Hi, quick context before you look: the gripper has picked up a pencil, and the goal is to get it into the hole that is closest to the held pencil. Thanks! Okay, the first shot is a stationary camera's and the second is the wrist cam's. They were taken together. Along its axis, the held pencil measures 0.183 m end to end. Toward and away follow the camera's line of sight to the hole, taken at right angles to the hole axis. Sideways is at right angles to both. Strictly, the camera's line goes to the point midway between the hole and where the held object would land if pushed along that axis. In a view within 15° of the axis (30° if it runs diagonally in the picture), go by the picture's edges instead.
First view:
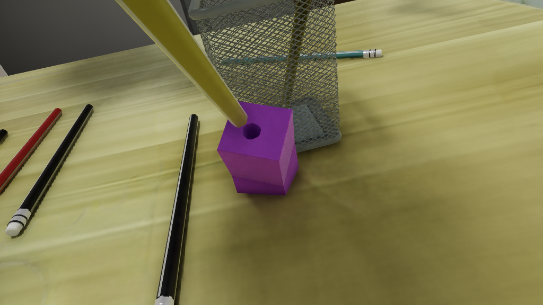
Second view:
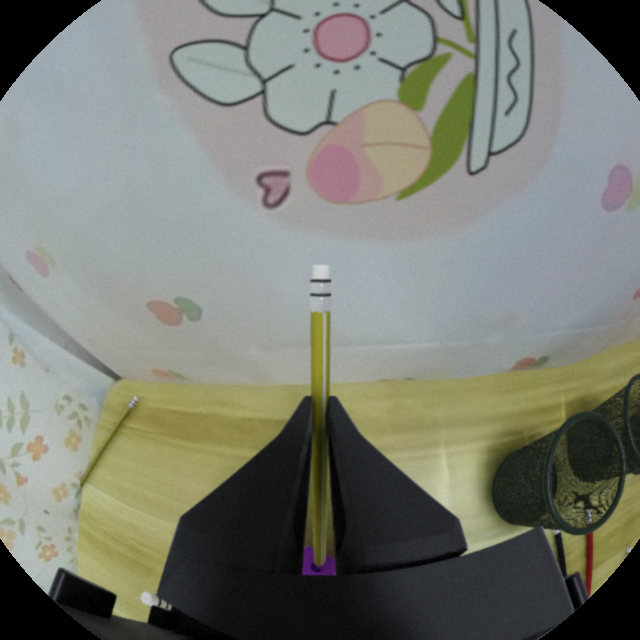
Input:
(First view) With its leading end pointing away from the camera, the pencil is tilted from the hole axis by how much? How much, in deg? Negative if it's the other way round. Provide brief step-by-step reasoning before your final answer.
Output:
Leading end at [239, 118]
50 mm back along its center line: [198, 68]
If it were straight, that would be at [205, 25]
The difference has a component of 32.9 px nearer to the camera
At about 2.63 px/mm, that's 32.9 / 2.63 = 12.5 mm
Its back end leans asin(12.5 / 50) = 14° that way, so its leading end points further from the camera
Final answer: 14
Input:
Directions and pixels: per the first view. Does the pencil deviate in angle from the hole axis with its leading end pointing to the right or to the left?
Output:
Right
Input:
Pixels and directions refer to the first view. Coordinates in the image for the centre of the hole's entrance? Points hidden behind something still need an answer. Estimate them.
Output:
[251, 131]
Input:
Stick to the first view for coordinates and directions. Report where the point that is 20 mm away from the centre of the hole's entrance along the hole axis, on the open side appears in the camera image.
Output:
[244, 107]
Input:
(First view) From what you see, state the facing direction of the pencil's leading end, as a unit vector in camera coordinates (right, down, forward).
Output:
[0.12, 0.17, 0.98]
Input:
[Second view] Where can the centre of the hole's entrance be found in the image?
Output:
[316, 566]
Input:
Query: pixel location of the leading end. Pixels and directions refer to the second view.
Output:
[319, 561]
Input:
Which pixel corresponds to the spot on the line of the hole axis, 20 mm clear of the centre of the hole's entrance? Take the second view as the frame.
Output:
[313, 560]
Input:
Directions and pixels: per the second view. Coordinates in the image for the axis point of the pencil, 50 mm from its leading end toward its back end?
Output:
[319, 521]
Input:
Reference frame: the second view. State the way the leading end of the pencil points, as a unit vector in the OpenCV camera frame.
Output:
[0.00, 0.99, 0.15]
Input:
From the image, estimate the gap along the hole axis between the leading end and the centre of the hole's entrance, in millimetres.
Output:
13.9 mm
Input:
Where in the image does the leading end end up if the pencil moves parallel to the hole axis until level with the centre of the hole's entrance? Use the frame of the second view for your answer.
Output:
[321, 566]
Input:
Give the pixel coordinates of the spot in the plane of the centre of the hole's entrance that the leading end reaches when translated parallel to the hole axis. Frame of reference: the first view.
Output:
[244, 134]
